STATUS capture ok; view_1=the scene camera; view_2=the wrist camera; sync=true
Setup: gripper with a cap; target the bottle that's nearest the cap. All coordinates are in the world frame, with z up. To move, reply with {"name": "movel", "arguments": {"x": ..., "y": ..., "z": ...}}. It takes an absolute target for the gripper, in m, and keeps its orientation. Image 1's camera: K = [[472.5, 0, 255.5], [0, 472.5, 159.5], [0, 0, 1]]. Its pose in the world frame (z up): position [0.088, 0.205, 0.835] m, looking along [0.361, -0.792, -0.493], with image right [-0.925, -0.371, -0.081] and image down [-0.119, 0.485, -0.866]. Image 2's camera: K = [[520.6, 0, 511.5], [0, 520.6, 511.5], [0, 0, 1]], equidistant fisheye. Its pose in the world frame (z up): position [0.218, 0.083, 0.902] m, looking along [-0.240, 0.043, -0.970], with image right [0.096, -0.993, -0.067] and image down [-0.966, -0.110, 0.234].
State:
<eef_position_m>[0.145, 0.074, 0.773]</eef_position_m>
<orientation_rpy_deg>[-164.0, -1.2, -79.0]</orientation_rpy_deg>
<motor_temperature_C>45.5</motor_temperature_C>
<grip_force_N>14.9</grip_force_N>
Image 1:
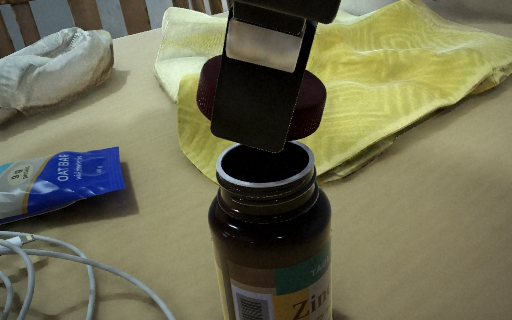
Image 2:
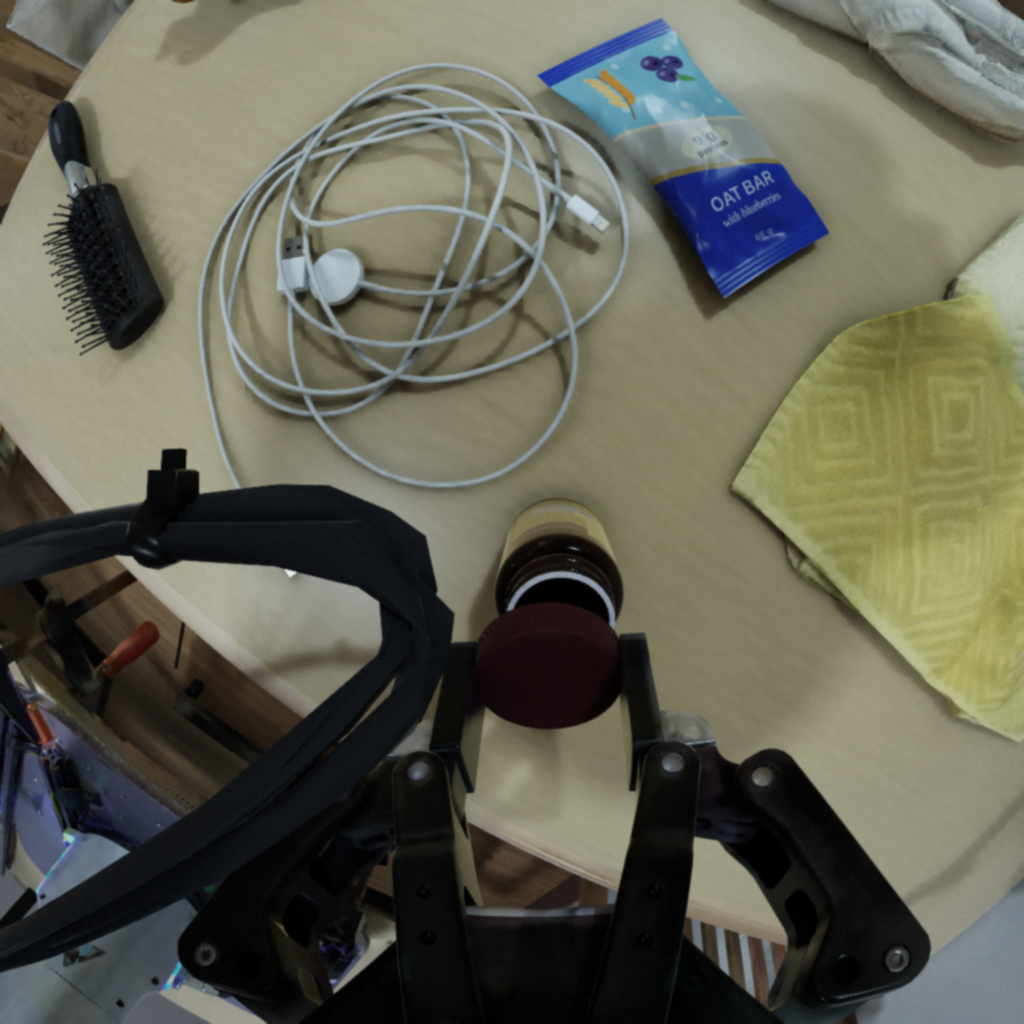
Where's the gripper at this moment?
[0.145, 0.074, 0.773]
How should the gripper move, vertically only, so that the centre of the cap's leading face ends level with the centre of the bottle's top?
{"name": "movel", "arguments": {"x": 0.145, "y": 0.074, "z": 0.752}}
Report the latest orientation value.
[-164.0, -1.2, -79.0]
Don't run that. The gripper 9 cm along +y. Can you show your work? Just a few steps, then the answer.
Now at [0.145, 0.074, 0.773]
Move by [0.000, 0.090, 0.000]
x: 0.145 + 0.000 = 0.145
y: 0.074 + 0.090 = 0.164
z: 0.773 + 0.000 = 0.773
=> {"name": "movel", "arguments": {"x": 0.145, "y": 0.164, "z": 0.773}}
